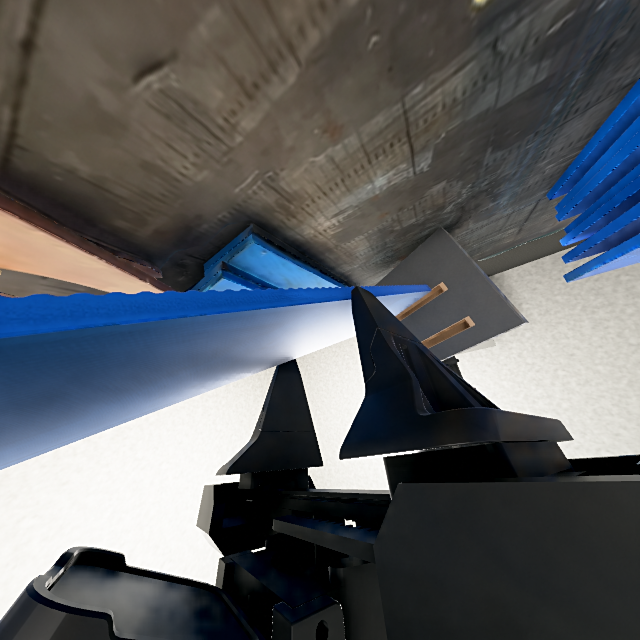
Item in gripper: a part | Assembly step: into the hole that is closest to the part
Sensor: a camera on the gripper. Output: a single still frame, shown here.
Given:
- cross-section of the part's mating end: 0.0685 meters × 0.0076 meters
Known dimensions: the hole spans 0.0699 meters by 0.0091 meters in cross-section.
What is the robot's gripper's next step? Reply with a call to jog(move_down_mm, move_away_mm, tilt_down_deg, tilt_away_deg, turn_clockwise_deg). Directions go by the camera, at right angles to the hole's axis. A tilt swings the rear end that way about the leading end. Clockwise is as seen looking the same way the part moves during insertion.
jog(-1.9, 0.5, -8, 7, 0)
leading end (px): (402, 307)
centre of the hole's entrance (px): (414, 306)
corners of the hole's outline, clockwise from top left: (389, 319), (439, 284), (444, 291), (393, 325)
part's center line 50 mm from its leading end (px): (381, 312)
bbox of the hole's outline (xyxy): [389, 284, 444, 325]
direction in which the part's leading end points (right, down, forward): [0.68, -0.15, 0.72]
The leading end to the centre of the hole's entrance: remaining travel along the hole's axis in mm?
Hard to tell from this far: about 11 to 39 mm. A closer look would help.
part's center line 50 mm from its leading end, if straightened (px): (375, 304)
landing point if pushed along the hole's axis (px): (414, 308)
